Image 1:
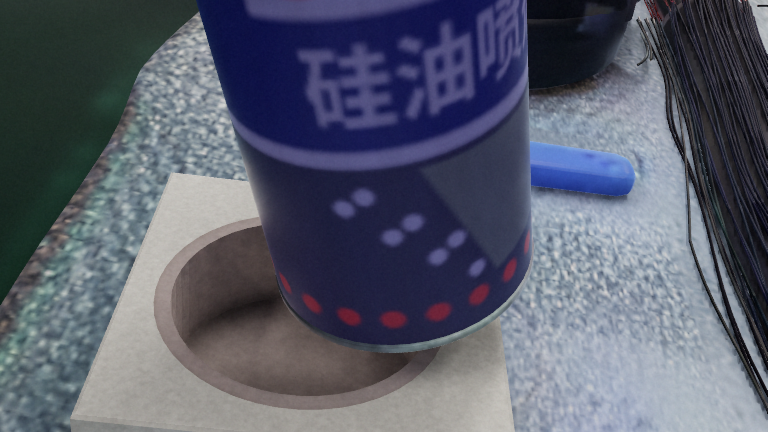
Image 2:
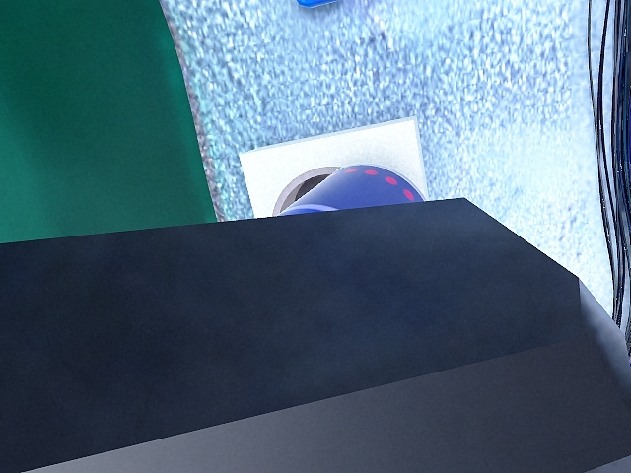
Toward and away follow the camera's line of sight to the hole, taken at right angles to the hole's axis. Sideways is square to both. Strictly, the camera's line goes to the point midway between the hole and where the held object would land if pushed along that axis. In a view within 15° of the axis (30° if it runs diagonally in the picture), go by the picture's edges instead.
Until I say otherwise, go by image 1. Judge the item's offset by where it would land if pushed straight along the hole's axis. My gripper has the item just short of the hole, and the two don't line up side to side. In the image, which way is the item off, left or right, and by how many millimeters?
Right, 24.4 mm
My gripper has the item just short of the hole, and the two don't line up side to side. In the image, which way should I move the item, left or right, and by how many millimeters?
Left, 24.4 mm
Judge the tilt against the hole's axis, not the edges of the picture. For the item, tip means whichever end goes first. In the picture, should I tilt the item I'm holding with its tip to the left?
Yes
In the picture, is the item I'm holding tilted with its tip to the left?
No
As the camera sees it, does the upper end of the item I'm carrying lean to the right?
No
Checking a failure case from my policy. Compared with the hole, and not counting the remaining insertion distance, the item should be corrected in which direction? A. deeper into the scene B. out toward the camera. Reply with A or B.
B
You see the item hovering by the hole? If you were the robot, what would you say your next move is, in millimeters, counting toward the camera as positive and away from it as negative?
+7.1 mm
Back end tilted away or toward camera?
toward
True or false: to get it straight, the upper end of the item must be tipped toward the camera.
False
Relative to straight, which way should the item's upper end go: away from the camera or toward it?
Its upper end should go away from the camera.
